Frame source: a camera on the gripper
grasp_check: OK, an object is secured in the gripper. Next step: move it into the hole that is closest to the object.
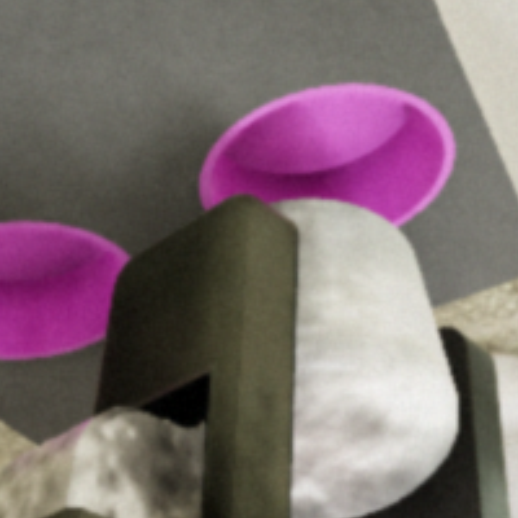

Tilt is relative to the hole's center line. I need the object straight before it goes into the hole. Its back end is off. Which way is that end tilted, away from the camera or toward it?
Toward the camera.
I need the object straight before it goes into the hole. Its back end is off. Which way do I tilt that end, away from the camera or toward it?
Away from the camera.
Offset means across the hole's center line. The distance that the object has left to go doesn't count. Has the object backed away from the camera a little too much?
No
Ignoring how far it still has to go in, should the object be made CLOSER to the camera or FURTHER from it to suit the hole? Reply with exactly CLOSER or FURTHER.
FURTHER
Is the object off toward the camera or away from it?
toward
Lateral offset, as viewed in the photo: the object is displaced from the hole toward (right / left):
Left
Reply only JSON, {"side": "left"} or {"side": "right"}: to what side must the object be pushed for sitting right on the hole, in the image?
{"side": "right"}
